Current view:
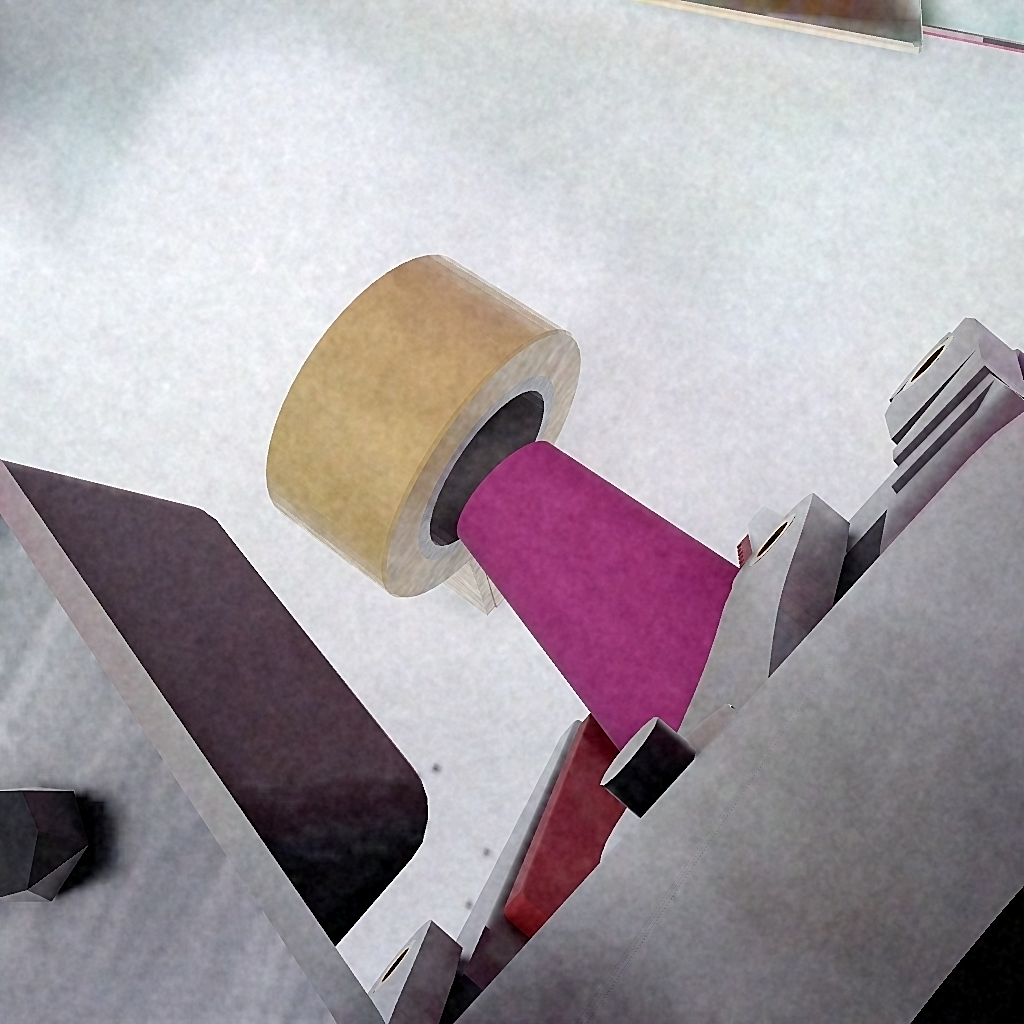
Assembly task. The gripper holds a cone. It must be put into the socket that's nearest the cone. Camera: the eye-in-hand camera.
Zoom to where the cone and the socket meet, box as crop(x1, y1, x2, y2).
crop(190, 220, 740, 770)
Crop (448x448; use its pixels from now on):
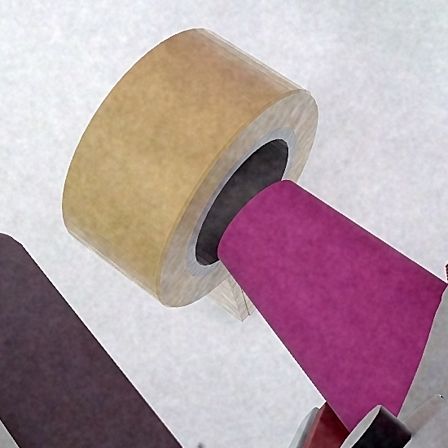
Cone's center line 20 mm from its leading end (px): x=327, y=286
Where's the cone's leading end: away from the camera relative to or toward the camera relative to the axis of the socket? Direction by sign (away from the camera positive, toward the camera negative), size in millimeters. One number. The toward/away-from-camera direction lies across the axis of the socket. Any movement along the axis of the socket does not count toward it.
-1.8
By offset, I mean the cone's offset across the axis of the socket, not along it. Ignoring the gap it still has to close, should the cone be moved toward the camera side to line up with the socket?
No
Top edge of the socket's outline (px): x=285, y=141
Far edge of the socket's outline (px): x=261, y=216
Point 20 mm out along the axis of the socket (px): x=322, y=257
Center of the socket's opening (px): x=243, y=203
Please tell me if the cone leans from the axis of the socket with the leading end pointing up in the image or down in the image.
Up
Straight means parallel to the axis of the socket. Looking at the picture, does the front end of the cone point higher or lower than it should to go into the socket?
higher
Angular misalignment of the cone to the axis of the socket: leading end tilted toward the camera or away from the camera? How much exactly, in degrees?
Away, 4°
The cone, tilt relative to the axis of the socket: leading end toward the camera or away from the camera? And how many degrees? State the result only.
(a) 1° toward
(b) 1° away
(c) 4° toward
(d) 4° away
d
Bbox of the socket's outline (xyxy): [195, 139, 288, 265]
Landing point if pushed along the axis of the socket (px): x=236, y=207
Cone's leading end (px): x=256, y=221
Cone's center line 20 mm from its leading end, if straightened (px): x=337, y=276
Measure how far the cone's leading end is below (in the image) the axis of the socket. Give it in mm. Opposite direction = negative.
1.4
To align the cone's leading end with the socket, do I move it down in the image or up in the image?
Up
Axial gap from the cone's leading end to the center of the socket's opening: 5.1 mm
